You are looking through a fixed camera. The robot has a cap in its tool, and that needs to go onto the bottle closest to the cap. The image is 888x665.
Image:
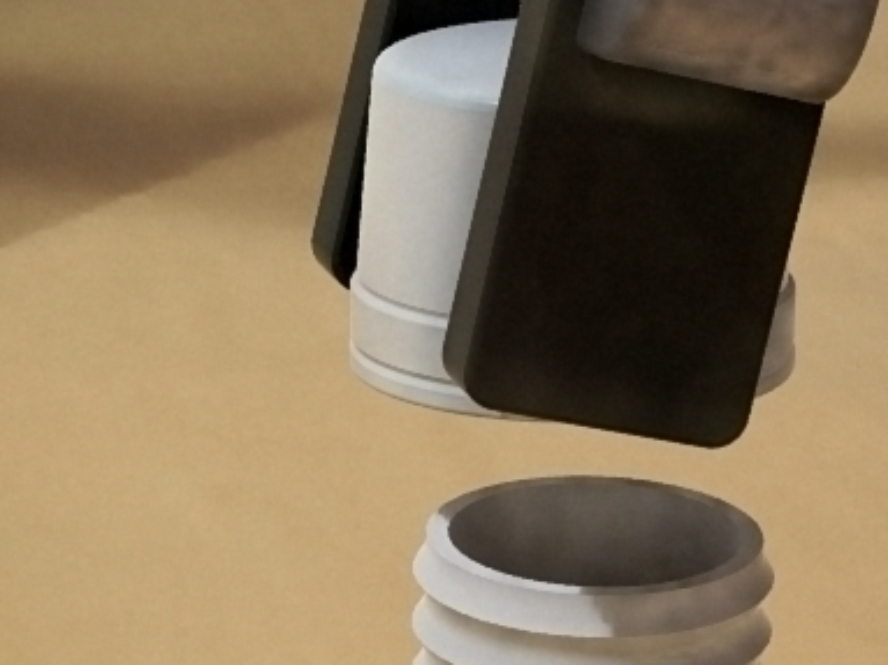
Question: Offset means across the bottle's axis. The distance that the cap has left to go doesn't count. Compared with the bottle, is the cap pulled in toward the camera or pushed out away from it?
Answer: Pushed out

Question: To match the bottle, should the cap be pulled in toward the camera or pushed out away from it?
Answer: Pulled in

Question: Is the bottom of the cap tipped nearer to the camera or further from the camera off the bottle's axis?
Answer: nearer

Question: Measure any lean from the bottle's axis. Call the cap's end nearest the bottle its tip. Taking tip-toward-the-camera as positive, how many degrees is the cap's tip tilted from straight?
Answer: 4 degrees

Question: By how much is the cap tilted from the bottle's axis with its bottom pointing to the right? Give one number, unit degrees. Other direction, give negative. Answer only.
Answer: 1

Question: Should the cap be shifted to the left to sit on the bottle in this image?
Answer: No

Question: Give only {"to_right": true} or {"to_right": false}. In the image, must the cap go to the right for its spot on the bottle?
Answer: {"to_right": true}
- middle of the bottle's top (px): [594, 533]
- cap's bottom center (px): [572, 365]
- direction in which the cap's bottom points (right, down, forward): [0.00, 0.96, 0.28]
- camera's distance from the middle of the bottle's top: 49.4 cm
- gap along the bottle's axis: 12 mm
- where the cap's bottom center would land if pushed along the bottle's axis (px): [567, 516]
